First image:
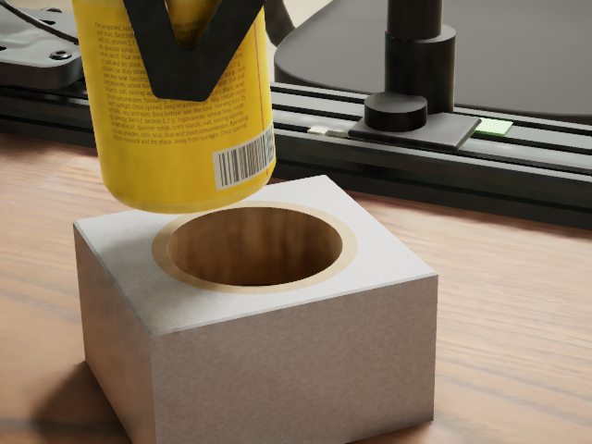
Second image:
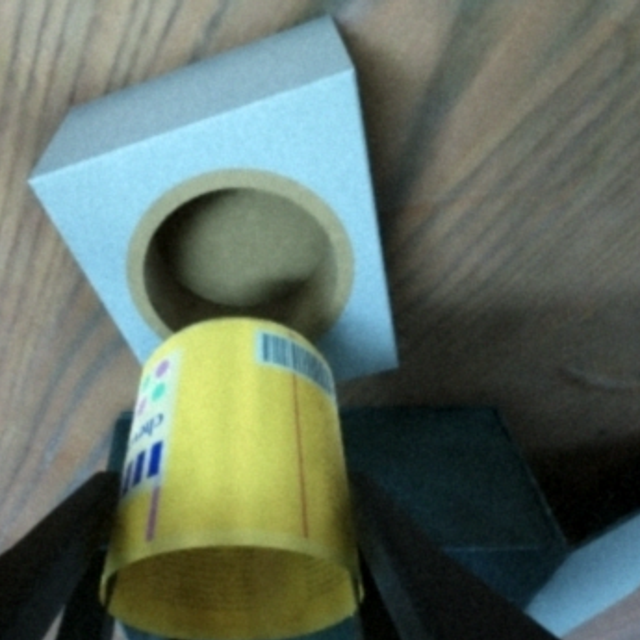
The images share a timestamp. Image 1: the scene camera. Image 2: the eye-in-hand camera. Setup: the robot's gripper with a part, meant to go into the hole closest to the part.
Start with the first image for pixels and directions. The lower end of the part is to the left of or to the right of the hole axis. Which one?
Left

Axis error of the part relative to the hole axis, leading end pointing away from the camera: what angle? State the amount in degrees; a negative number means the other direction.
-1

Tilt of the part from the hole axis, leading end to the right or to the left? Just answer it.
Right

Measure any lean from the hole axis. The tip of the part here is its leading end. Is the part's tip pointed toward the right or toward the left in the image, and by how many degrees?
Toward the right, 4°
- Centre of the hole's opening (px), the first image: (254, 244)
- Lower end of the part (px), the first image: (191, 183)
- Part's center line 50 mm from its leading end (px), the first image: (170, 16)
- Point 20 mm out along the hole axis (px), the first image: (252, 182)
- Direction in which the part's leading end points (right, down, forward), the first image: [0.08, 0.90, 0.42]
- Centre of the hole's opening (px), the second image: (241, 282)
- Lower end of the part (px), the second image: (238, 380)
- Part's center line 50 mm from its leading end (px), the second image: (234, 544)
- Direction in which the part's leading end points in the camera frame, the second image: [-0.02, -0.80, 0.61]
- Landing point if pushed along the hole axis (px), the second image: (238, 335)
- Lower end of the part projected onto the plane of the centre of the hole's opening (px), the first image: (194, 245)

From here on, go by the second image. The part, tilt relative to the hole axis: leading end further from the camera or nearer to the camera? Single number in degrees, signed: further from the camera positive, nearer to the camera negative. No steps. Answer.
-4

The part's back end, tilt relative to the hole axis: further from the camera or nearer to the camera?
Further
